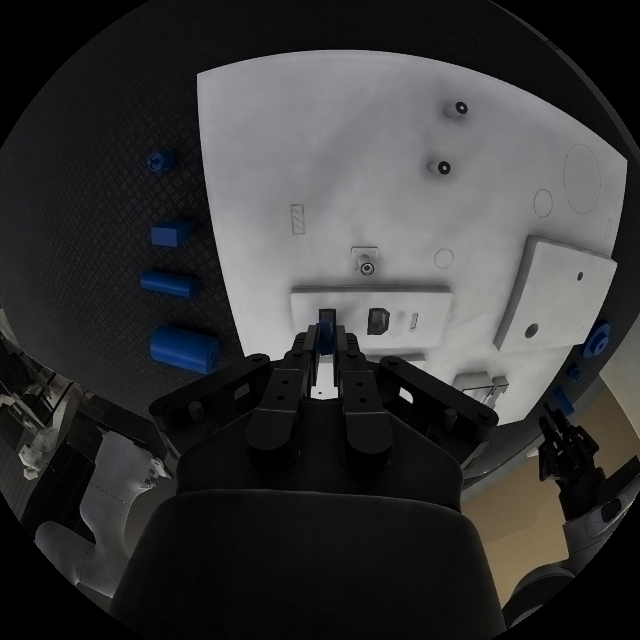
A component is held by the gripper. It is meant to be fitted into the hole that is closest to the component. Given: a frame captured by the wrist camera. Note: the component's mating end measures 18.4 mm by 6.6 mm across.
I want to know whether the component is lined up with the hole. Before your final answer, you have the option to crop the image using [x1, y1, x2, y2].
[280, 290, 380, 390]
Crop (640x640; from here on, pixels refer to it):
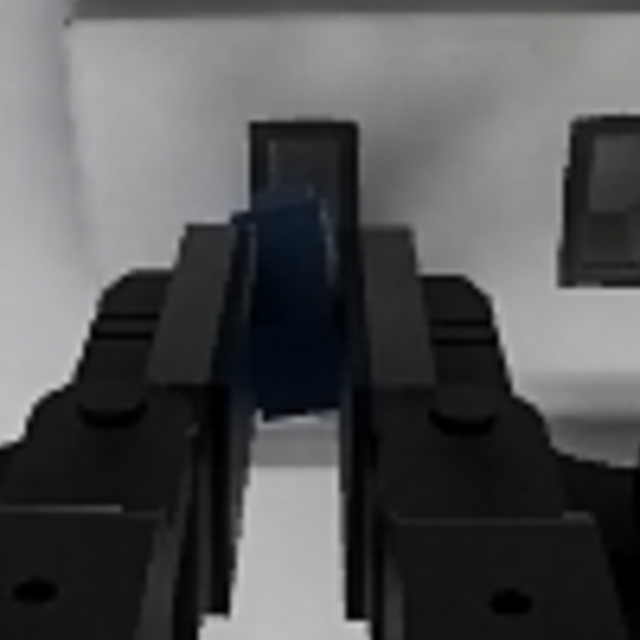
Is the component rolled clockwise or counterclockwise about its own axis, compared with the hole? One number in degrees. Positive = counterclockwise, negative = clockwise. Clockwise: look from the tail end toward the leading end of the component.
11
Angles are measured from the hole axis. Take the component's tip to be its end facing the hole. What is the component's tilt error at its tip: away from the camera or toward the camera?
The tip is off by 15° away from the camera.
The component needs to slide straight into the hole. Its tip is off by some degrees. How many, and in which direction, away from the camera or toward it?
15 degrees, away from the camera.
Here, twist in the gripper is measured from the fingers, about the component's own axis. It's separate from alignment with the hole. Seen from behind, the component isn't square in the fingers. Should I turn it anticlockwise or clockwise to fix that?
clockwise
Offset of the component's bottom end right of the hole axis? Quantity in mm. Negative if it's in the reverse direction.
-0.4
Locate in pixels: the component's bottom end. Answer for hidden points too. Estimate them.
(299, 264)
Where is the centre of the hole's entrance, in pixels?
(305, 211)
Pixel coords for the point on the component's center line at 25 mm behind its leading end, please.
(295, 364)
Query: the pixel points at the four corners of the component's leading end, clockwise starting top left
(250, 192), (311, 180), (346, 334), (288, 345)
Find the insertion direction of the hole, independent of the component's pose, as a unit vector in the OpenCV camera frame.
[0.05, -0.57, 0.82]
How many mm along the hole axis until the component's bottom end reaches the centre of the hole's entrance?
9.9 mm
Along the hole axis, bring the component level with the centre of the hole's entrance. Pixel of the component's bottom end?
(301, 212)
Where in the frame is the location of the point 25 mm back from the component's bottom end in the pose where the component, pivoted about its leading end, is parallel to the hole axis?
(293, 421)
